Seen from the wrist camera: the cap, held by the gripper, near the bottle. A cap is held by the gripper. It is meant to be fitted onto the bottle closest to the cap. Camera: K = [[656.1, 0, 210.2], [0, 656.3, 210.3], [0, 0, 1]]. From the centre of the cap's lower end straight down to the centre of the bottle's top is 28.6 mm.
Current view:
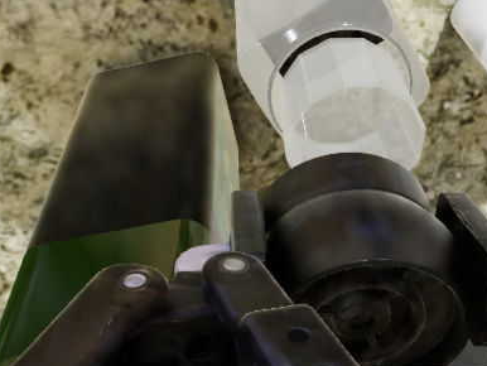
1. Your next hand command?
Tilt the cap's tail end 2° nearer to the camera, pivoting on its leading end. Shift the cap 9.9 mm to the right and 4.7 mm nearer to the camera. Then push it straight on.
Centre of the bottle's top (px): [355, 144]
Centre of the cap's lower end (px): [338, 224]
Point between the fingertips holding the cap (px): [344, 218]
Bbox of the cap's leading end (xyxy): [252, 151, 427, 285]
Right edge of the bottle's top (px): [425, 125]
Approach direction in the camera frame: [0.02, -0.60, 0.80]
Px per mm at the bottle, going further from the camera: 2.8
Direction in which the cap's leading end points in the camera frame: [0.00, -0.63, 0.78]
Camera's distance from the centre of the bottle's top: 20.1 cm
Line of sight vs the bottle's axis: 33°
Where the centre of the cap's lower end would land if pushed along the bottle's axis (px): [325, 165]
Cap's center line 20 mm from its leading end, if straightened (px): [350, 274]
